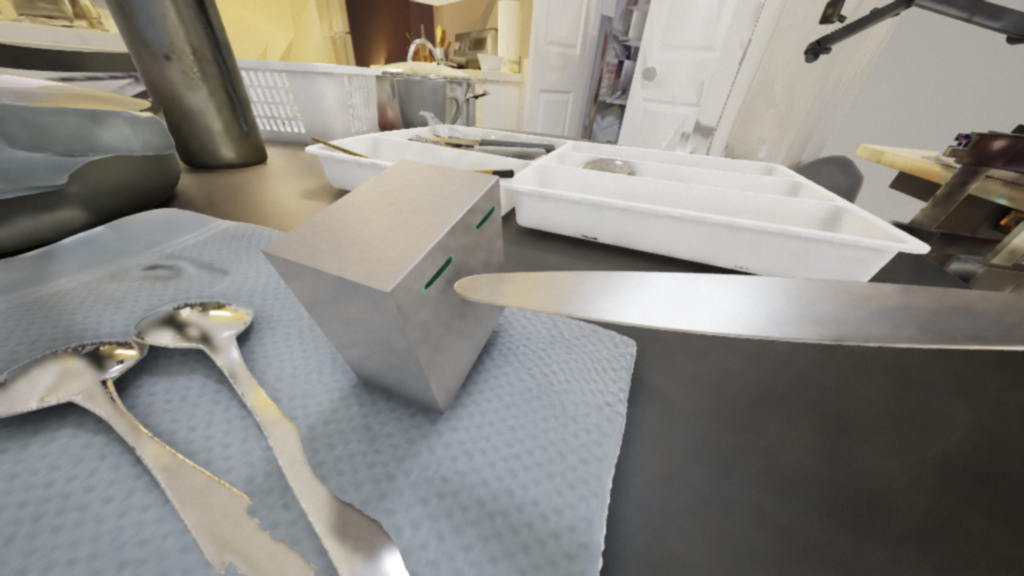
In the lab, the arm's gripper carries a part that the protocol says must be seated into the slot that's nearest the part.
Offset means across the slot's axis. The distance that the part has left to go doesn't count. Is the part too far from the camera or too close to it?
Too far from the camera, by 5 mm.
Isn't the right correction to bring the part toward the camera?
Yes
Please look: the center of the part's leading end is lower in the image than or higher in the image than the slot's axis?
Lower
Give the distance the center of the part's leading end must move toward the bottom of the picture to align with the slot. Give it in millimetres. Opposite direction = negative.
-2
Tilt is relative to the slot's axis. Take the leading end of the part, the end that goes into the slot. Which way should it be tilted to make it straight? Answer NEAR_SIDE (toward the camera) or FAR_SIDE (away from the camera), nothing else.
NEAR_SIDE
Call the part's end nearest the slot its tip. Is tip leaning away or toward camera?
away
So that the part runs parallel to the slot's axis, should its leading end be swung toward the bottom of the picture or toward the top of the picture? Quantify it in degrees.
12 degrees up
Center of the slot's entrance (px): x=439, y=273
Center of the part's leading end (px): x=453, y=286
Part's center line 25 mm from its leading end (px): x=544, y=291
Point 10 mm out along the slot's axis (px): x=473, y=283
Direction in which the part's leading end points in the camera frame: [-0.95, -0.06, 0.32]
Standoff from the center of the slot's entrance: 3 mm
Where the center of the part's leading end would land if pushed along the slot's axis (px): x=445, y=283
